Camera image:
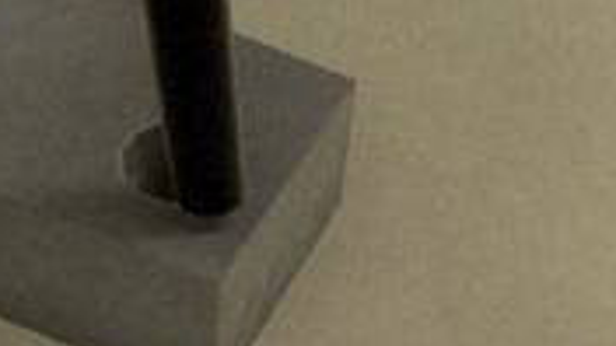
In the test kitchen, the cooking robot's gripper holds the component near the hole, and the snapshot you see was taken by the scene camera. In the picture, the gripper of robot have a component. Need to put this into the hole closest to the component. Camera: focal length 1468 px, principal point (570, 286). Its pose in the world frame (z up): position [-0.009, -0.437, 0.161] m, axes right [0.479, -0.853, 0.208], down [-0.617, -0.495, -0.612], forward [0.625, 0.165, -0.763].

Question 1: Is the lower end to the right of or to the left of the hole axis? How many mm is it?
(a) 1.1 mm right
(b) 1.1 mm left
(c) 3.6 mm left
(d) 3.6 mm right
d

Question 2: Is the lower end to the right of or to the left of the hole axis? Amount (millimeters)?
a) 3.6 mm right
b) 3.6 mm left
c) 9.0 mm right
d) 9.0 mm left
a

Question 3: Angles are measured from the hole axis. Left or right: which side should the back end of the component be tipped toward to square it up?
Right

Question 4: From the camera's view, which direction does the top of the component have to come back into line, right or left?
Right

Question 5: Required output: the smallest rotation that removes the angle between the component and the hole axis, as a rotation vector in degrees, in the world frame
[5, 3, 0]

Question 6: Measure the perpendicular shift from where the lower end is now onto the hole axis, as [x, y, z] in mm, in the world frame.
[3.1, 6.9, 0.0]

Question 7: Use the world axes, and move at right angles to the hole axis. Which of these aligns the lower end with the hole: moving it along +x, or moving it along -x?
+x

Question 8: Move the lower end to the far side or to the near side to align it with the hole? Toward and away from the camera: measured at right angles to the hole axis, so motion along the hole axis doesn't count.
Far side

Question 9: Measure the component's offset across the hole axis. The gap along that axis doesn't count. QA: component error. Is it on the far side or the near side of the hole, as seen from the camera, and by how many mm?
Near side, 6.7 mm

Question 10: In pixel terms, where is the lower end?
(210, 188)

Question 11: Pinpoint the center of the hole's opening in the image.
(179, 161)

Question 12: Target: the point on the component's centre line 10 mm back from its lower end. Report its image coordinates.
(202, 128)

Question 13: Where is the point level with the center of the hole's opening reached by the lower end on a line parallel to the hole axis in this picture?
(209, 204)

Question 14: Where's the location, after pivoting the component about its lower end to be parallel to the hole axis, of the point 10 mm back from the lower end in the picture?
(212, 129)
